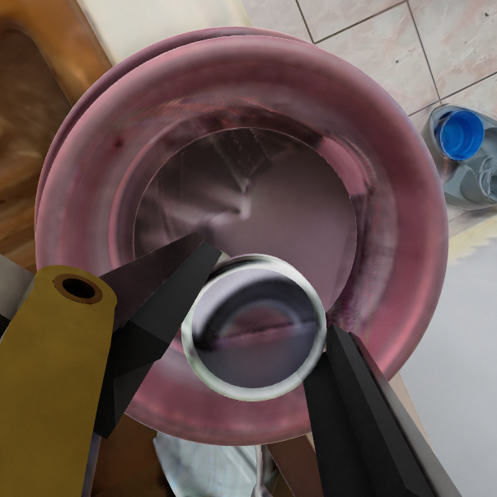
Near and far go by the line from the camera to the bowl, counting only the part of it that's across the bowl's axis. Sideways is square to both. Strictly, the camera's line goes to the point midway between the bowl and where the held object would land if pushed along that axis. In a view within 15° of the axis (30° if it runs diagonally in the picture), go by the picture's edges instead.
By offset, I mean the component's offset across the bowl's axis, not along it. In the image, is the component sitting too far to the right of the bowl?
No
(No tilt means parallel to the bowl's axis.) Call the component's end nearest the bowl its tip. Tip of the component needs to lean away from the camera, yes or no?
No
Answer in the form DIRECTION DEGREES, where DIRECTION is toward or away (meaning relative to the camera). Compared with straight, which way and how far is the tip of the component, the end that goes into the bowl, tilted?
away 8
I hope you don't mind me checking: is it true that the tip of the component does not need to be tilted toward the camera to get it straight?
No
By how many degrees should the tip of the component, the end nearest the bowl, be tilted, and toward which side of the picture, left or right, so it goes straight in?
2° to the left
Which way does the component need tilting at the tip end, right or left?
Left
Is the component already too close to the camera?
No
